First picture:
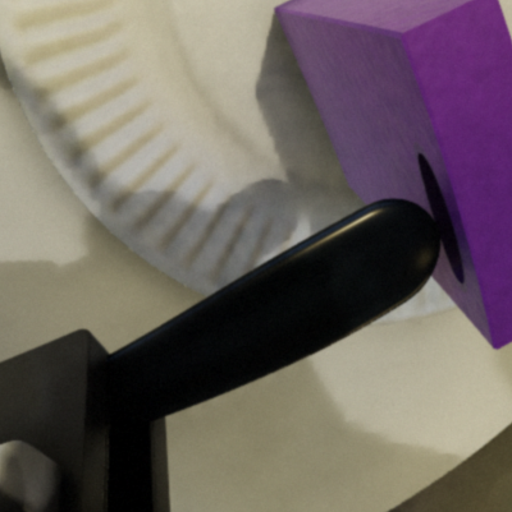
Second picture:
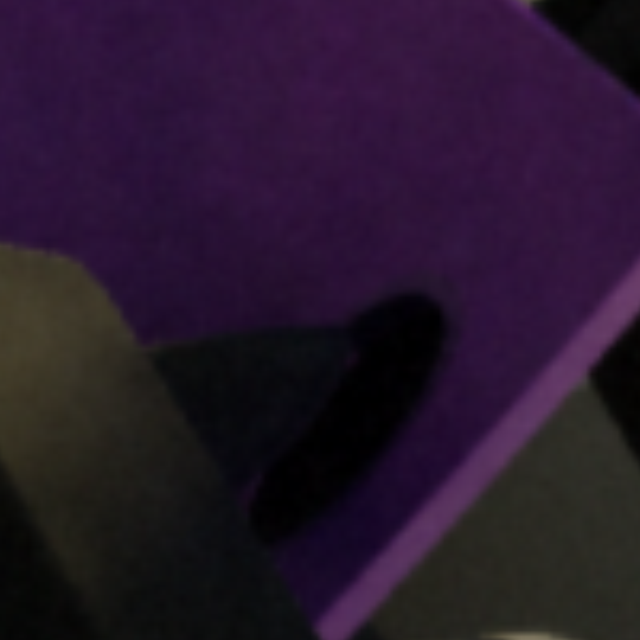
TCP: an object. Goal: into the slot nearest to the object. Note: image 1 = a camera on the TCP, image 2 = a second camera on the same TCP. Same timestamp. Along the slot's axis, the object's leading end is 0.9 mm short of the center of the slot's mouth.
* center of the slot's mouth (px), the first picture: (442, 221)
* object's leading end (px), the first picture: (435, 225)
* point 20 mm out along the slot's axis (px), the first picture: (334, 275)
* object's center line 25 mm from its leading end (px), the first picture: (305, 301)
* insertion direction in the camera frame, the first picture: [0.89, -0.42, -0.17]
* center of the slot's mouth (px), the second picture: (320, 429)
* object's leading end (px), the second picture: (292, 423)
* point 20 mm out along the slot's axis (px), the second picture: (239, 426)
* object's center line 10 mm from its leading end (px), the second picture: (248, 432)
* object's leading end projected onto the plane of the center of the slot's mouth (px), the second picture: (296, 424)
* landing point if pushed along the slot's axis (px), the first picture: (440, 222)
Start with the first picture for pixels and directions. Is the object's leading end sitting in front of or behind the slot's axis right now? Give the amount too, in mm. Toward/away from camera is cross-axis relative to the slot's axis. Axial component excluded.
1.9 mm behind
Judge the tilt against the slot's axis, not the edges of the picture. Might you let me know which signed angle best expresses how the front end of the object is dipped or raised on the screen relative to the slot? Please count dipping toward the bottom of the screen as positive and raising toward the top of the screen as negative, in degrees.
-5°
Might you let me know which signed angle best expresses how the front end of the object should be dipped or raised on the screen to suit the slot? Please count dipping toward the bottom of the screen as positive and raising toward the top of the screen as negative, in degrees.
+5°
